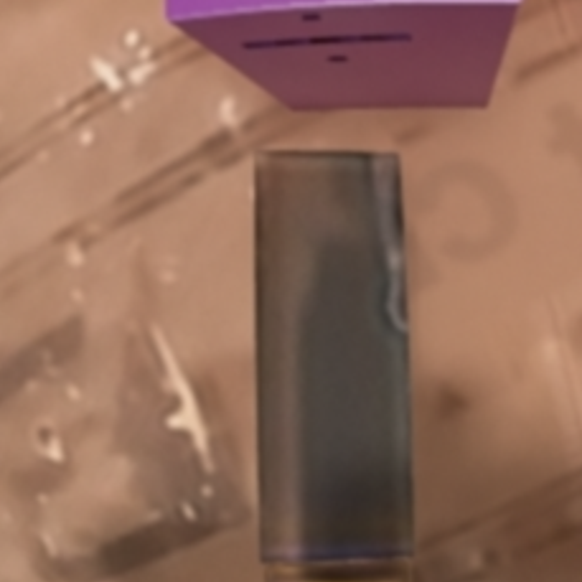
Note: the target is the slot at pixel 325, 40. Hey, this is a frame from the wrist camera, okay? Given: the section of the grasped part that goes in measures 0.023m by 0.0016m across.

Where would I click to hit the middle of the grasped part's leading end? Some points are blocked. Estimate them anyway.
(327, 151)
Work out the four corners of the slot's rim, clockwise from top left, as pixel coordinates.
(239, 43), (410, 33), (411, 40), (246, 49)
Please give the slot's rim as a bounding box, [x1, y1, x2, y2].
[239, 33, 411, 49]
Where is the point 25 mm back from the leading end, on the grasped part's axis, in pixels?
(331, 307)
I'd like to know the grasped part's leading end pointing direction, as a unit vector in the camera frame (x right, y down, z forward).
[-0.02, -1.00, 0.09]
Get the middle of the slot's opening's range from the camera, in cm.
10.7 cm
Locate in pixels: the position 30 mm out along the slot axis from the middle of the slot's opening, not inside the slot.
(328, 240)
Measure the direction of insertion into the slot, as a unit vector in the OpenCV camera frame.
[-0.01, -0.98, -0.19]
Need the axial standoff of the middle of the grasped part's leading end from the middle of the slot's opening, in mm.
16.0
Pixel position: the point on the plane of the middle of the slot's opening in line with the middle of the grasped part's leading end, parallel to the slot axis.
(325, 54)
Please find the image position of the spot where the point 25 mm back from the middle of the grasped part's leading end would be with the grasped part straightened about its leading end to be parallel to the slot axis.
(329, 309)
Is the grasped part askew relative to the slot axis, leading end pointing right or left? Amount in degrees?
1 degree left
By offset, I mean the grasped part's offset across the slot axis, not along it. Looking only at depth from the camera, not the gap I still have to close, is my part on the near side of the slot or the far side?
It's on the far side.
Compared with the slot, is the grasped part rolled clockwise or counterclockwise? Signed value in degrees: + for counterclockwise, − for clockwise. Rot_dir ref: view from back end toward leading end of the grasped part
-16
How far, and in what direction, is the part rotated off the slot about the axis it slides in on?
16 degrees clockwise
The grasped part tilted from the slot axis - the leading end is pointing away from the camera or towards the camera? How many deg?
16 degrees away
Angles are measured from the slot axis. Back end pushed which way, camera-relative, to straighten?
Away from the camera.
